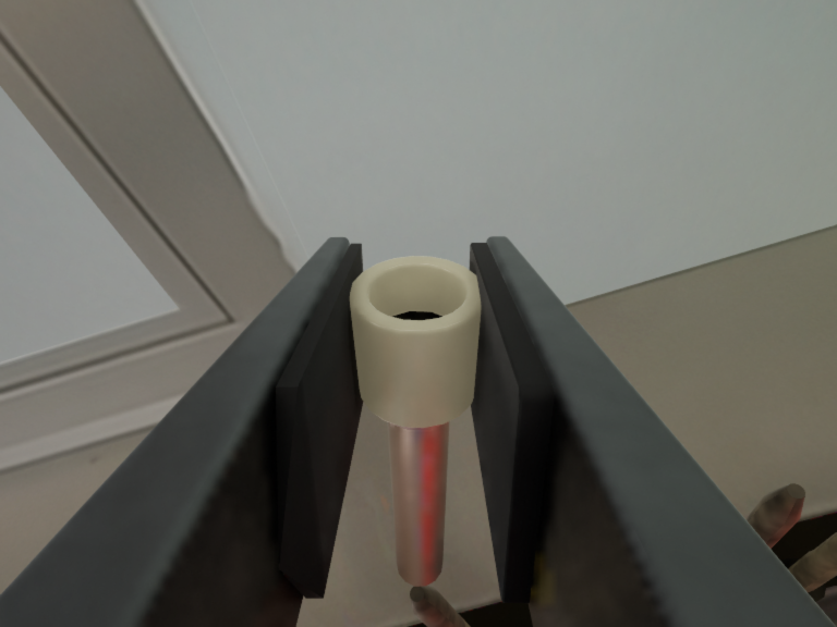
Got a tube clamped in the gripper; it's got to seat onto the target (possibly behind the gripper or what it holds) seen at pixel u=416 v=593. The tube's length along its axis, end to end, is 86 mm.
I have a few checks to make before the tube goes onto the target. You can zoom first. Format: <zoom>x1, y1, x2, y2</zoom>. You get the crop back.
<zoom>330, 507, 450, 627</zoom>
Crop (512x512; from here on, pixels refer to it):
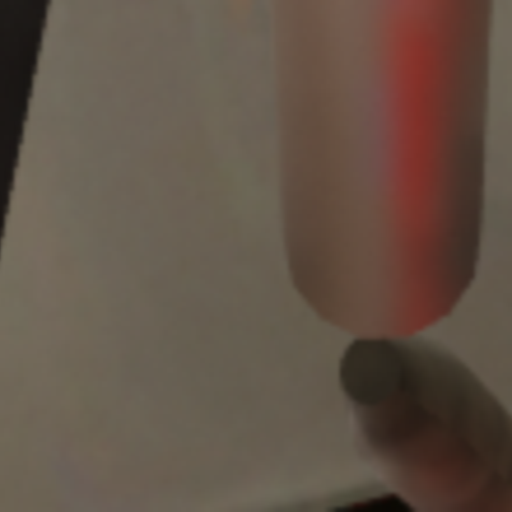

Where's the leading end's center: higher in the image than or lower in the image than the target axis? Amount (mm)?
Higher, 5.5 mm

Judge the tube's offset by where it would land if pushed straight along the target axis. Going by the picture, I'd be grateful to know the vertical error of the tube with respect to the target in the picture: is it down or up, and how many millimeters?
Up, 5.5 mm
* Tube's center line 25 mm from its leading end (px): (380, 7)
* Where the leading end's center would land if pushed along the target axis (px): (409, 269)
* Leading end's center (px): (382, 236)

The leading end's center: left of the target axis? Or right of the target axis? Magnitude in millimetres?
Right, 2.6 mm

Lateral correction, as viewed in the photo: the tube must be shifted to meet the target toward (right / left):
Left

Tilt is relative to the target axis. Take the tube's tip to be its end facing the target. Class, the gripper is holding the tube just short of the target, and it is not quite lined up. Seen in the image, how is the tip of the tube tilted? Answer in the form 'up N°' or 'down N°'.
down 12°
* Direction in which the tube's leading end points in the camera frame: [0.01, 0.80, 0.60]
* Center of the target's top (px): (370, 369)
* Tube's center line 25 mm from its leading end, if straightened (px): (274, 107)
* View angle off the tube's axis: 26°
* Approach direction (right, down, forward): [0.23, 0.65, 0.73]
